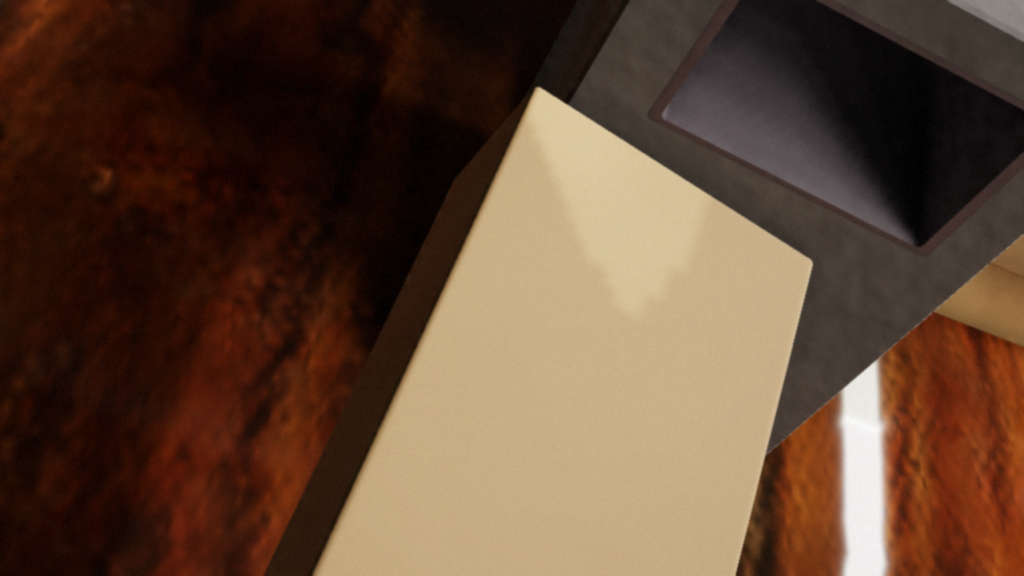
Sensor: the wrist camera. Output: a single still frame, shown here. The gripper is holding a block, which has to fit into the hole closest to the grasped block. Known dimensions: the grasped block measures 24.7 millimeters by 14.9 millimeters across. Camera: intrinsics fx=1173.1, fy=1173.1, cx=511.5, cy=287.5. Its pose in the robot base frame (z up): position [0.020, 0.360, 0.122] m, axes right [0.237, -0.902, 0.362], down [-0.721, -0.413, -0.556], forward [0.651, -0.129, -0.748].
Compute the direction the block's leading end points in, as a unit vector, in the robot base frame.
[0.99, -0.04, 0.16]

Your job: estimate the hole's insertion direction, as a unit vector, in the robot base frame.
[1.00, -0.02, 0.00]

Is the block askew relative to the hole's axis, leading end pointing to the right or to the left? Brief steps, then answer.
Leading end at [628, 217]
20 mm back along its center line: [546, 439]
If it were straight, that would be at [568, 422]
The difference has a component of 22.0 px to the left
At about 14.94 px/mm, that's 22.0 / 14.94 = 1.5 mm
Its back end leans asin(1.5 / 20) = 4° that way, so its leading end points to the right
Final answer: Right

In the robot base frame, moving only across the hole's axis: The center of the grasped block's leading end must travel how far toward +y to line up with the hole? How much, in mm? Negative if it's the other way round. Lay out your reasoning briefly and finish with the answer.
Move to the right ≈ 15.4 mm, along [-0.02, -0.93, 0.37]
Move further from the camera ≈ 0.8 mm, along [-0.01, -0.37, -0.93]
y: 15.4 × -0.93 + 0.8 × -0.37 = -14.6 mm
Final answer: -14.6

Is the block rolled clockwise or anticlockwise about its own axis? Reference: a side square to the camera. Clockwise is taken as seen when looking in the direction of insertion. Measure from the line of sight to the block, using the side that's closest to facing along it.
Clockwise

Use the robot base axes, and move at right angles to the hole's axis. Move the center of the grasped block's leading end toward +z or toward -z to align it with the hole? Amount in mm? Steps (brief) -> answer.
Move to the right ≈ 15.4 mm, along [-0.02, -0.93, 0.37]
Move further from the camera ≈ 0.8 mm, along [-0.01, -0.37, -0.93]
z: 15.4 × 0.37 + 0.8 × -0.93 = 5.0 mm
Final answer: +z, 5.0 mm

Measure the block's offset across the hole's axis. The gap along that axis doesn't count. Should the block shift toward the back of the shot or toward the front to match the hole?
Toward the back

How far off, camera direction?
0.8 mm too close to the camera.

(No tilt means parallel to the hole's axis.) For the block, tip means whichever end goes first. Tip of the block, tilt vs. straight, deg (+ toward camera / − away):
8°

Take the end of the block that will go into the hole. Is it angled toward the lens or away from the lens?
Toward the lens

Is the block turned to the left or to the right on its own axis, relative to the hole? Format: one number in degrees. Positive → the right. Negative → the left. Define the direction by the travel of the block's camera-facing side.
7

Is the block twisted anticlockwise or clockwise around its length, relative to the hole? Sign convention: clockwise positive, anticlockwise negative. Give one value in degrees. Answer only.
7

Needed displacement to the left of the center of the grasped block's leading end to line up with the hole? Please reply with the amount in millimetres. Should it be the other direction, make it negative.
-15.4

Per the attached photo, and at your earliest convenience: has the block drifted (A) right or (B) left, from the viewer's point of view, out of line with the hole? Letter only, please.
B

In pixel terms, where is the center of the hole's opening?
[846, 120]

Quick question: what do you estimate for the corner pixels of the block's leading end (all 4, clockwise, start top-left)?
[536, 81], [816, 259], [703, 329], [453, 178]

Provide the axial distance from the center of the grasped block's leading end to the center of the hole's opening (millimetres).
17.4 mm

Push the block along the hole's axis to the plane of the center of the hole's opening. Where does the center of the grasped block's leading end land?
[667, 82]

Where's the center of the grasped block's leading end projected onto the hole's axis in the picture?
[829, 263]
